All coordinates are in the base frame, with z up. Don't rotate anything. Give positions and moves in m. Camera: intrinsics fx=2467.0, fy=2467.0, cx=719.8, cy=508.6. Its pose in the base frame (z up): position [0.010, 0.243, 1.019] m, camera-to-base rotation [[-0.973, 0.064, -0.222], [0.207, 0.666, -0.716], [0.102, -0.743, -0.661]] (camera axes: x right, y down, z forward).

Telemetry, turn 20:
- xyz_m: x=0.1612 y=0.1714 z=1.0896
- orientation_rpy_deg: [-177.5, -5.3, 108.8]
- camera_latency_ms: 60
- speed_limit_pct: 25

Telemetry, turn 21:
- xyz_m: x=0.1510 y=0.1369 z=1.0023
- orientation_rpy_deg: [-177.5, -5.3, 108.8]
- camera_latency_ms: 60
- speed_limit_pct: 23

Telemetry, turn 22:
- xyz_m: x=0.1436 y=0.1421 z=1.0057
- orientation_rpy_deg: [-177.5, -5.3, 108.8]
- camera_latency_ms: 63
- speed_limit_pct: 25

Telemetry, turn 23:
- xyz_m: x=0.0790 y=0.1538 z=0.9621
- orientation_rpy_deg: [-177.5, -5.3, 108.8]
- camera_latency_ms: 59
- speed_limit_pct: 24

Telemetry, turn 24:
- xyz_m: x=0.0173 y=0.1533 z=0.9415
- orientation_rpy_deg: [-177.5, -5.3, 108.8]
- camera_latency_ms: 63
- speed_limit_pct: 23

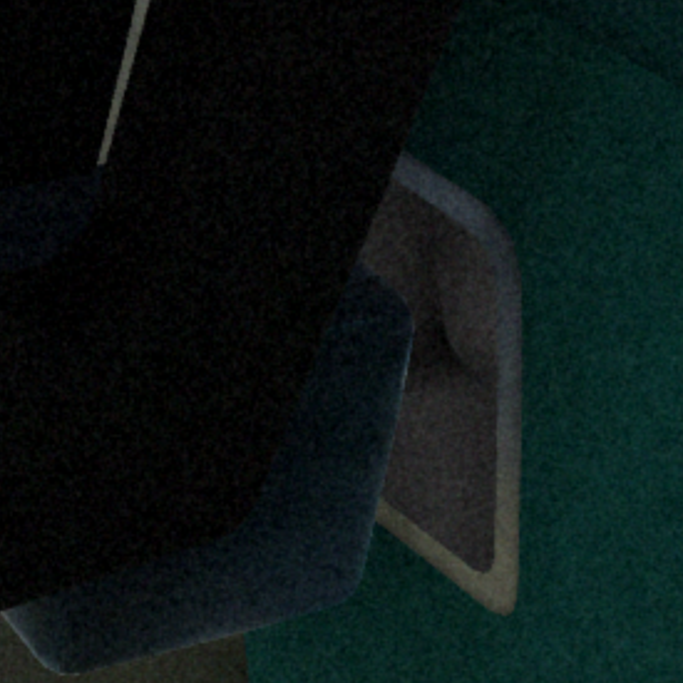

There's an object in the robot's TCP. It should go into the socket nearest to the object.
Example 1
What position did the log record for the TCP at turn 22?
x=0.1436 y=0.1421 z=1.0057
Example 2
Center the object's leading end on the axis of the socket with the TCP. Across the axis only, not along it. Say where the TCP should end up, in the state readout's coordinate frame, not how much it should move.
x=0.0172 y=0.1536 z=0.9420
